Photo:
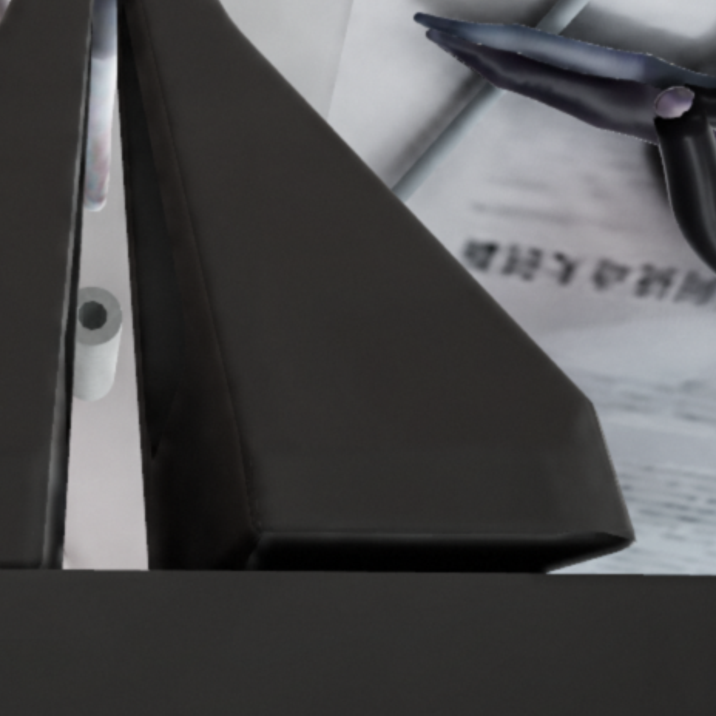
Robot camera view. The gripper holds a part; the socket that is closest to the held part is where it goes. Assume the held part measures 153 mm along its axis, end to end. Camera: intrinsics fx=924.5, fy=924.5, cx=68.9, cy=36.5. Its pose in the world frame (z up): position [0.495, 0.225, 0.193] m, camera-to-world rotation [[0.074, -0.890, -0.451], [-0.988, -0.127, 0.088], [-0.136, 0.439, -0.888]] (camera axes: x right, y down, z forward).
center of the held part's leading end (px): (93, 200)
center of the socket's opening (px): (92, 315)
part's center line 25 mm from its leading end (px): (95, 132)
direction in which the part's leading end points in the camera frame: [0.01, 0.59, 0.81]
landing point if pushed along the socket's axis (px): (89, 274)
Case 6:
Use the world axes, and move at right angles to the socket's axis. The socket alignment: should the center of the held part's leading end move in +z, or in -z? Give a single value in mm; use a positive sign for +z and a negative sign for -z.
+8
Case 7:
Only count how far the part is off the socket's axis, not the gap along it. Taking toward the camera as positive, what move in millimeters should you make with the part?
9 mm
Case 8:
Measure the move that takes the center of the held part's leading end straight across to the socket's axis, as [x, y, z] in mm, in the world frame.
[-4.2, -1.9, 7.9]
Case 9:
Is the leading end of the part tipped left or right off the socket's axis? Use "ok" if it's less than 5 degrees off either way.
ok
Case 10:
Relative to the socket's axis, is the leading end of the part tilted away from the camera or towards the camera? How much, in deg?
0 degrees
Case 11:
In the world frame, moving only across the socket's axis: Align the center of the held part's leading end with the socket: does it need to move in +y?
no
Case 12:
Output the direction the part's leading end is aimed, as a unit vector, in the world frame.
[-0.89, -0.01, -0.46]
